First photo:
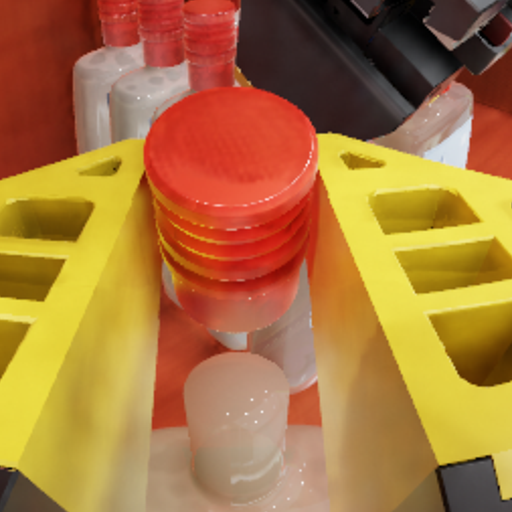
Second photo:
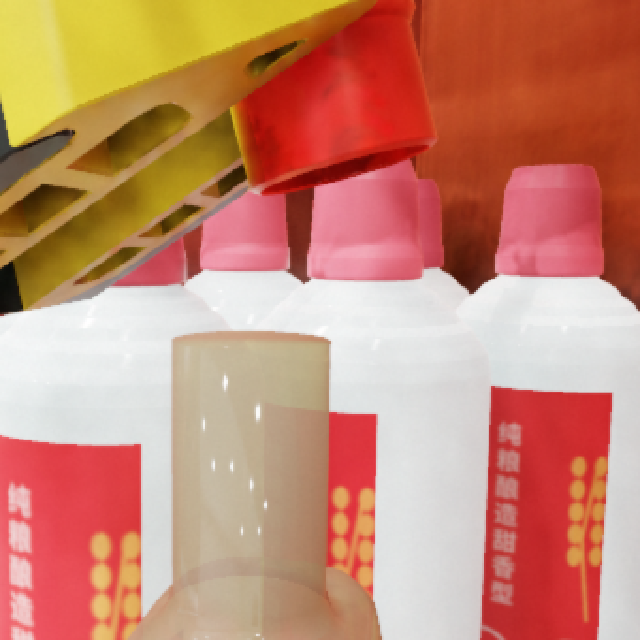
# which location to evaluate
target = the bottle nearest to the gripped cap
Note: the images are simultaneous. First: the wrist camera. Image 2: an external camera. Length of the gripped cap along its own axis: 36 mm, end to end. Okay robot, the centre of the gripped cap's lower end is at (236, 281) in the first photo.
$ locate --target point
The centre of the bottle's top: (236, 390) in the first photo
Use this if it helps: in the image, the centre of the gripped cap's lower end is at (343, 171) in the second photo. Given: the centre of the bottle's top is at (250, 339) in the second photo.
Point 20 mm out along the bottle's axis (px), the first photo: (234, 322)
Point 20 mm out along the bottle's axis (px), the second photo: (252, 164)
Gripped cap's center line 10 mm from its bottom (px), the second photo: (321, 82)
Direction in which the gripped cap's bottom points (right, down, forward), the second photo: [0.25, 0.97, 0.05]
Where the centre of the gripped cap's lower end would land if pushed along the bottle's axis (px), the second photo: (339, 343)
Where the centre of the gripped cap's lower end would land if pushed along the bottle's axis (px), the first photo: (237, 347)
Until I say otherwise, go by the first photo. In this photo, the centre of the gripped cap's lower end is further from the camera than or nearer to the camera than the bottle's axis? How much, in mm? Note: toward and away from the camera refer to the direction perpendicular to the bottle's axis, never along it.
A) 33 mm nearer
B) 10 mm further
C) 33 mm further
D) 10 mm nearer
B
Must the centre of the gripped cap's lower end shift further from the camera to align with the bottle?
No
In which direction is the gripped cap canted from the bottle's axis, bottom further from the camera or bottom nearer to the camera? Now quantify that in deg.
Further, 15 degrees
